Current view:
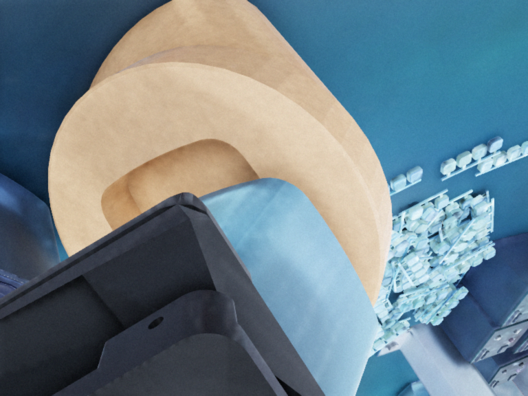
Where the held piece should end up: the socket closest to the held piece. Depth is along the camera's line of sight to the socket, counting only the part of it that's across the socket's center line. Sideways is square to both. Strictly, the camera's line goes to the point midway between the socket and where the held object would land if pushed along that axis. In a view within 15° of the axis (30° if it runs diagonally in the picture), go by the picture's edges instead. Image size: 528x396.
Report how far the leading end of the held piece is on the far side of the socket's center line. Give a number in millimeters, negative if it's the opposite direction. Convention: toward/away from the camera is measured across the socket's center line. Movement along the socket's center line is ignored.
-15.5
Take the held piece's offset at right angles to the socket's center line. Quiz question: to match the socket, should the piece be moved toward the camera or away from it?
Away from it
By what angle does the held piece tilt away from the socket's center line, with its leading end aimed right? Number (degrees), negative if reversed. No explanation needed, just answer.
4
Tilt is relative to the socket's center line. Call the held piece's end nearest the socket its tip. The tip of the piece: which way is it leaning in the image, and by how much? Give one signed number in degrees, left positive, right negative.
-4°
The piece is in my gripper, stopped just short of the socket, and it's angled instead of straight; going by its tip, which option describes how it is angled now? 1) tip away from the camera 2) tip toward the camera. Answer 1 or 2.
2
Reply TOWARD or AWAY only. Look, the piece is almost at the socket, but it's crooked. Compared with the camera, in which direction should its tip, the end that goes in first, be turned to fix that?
AWAY
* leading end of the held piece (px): (261, 277)
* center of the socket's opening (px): (202, 240)
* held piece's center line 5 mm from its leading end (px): (255, 286)
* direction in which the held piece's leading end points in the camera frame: [0.40, -0.50, 0.77]
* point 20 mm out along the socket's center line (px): (181, 269)
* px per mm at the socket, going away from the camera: 1.9
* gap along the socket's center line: 17.2 mm
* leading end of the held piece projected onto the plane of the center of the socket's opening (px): (275, 251)
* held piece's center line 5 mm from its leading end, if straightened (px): (256, 285)
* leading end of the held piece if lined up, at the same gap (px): (184, 264)
